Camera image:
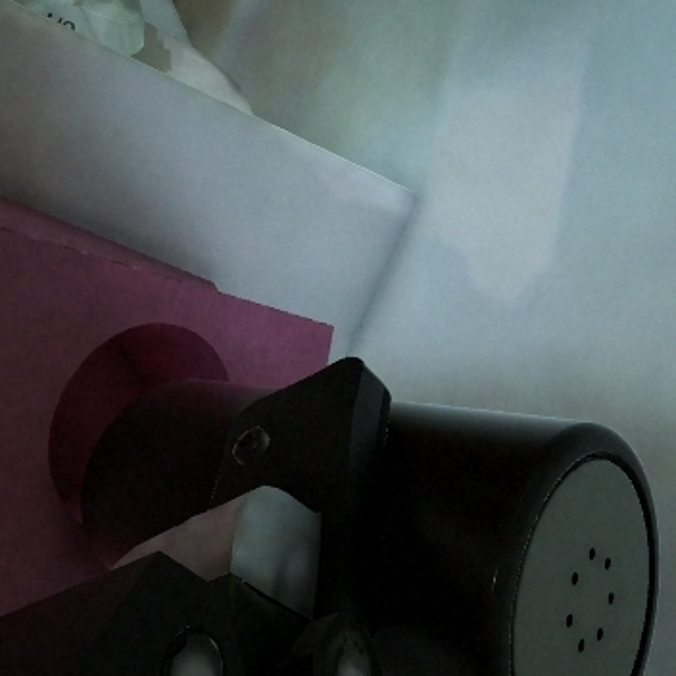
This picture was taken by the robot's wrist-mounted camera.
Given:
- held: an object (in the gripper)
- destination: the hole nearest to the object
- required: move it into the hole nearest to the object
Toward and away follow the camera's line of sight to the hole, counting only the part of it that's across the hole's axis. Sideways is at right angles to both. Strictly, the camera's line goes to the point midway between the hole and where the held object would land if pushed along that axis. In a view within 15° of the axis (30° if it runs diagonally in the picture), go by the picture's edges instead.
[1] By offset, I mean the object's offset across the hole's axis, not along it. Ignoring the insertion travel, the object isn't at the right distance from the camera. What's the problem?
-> It's too far from the camera.

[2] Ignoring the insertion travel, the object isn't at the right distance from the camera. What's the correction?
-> Bring it closer to the camera.

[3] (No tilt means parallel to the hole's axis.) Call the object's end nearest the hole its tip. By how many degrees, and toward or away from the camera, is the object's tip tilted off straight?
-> 7 degrees, away from the camera.

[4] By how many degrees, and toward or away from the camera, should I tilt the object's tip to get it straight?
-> 7 degrees, toward the camera.

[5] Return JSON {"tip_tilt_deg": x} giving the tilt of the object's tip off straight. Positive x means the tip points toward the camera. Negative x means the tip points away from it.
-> {"tip_tilt_deg": -7}

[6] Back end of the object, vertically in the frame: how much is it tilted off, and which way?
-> 2°, down

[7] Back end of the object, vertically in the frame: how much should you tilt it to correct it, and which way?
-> 2°, up

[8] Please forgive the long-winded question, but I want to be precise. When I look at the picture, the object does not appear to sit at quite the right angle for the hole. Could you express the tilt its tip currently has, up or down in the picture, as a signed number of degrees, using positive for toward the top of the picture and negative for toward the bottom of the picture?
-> +2°

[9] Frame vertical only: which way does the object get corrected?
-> Toward the top

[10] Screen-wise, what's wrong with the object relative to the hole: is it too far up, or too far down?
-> It's too far down on the screen.
